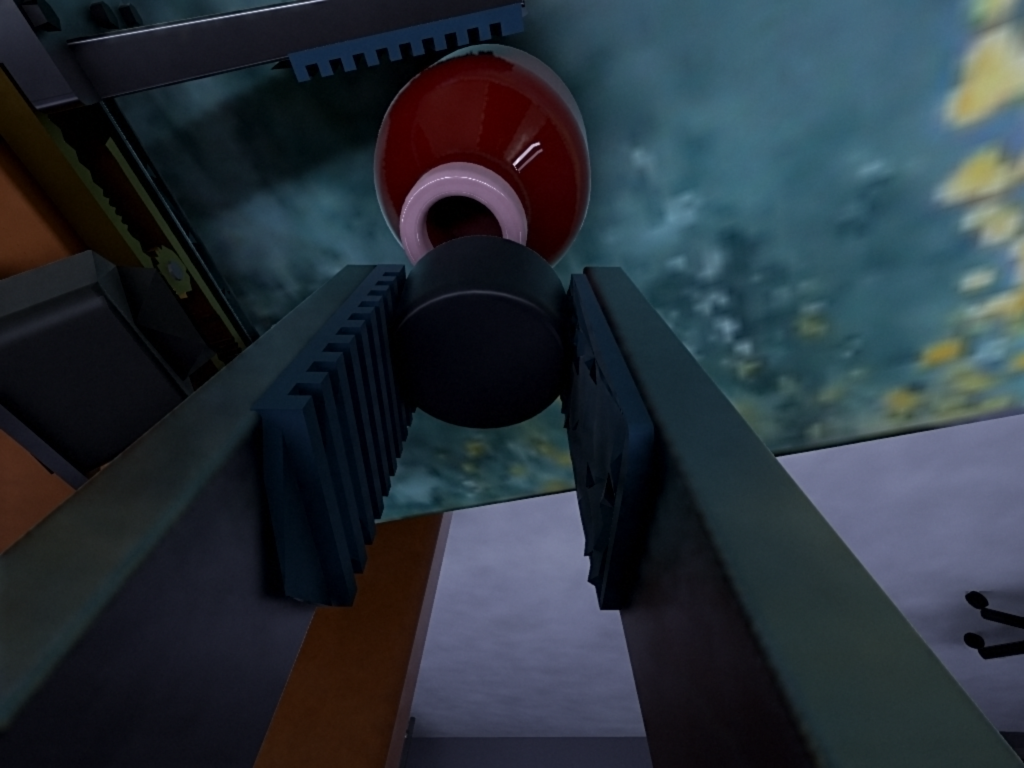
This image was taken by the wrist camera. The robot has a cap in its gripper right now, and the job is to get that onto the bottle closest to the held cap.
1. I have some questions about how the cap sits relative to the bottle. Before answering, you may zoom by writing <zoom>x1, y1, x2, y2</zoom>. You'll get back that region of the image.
<zoom>290, 90, 660, 460</zoom>
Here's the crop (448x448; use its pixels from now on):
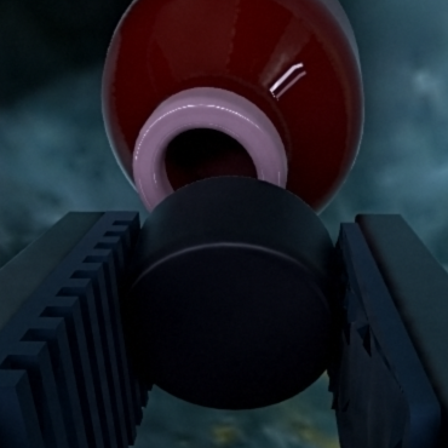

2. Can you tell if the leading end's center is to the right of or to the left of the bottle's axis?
right

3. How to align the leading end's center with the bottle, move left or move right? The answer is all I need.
left

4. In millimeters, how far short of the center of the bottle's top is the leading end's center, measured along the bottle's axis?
13 mm

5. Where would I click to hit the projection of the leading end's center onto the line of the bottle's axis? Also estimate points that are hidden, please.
[189, 225]

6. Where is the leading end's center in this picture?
[236, 269]

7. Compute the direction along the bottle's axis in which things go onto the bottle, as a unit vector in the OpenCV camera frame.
[0.09, -0.65, 0.76]

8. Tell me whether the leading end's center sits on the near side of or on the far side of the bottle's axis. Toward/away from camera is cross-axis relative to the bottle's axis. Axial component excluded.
far side

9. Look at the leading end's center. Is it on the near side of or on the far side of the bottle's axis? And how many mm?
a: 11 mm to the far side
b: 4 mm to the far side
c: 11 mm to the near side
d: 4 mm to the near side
b

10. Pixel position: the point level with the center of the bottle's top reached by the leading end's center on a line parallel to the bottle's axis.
[247, 223]

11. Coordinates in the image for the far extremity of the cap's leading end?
[210, 341]

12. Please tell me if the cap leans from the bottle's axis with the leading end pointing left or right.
left

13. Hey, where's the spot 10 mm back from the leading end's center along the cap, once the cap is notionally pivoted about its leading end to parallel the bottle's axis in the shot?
[224, 315]

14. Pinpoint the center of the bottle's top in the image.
[206, 182]

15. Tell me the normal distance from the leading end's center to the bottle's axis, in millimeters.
8 mm
